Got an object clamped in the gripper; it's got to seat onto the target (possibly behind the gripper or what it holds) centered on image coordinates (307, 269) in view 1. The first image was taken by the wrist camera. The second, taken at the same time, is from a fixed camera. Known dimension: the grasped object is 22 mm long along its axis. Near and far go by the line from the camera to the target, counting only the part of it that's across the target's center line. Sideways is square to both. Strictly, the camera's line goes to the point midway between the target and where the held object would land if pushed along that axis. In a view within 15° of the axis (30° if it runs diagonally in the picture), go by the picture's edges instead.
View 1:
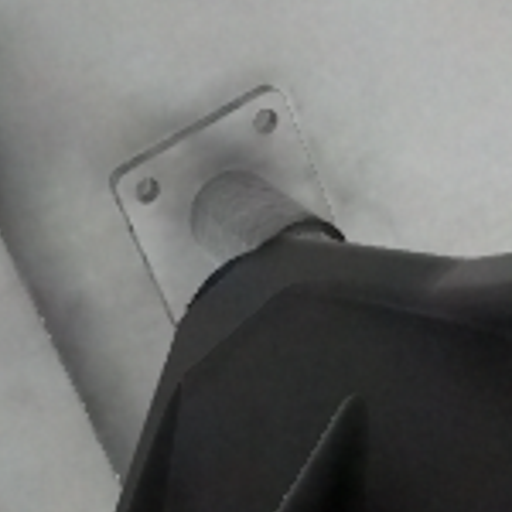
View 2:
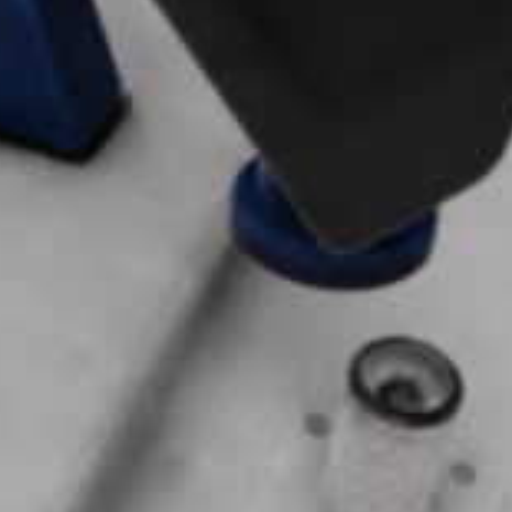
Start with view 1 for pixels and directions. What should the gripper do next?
Swing the object's back end 8° away from the camera, pivoting on its leading end. Shift the object 6.2 mm up in the image and 5.3 mm away from the camera. Then guide it straight on.
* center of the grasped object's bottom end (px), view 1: x=266, y=335
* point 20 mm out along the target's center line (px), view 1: x=425, y=355
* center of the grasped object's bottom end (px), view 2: x=330, y=232
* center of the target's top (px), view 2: x=407, y=376
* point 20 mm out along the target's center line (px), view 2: x=466, y=164
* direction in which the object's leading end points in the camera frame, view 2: [-0.12, 0.88, 0.46]
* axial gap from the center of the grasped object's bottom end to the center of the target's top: 9.1 mm
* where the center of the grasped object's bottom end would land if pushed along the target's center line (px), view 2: x=311, y=322
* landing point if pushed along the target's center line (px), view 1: x=219, y=296
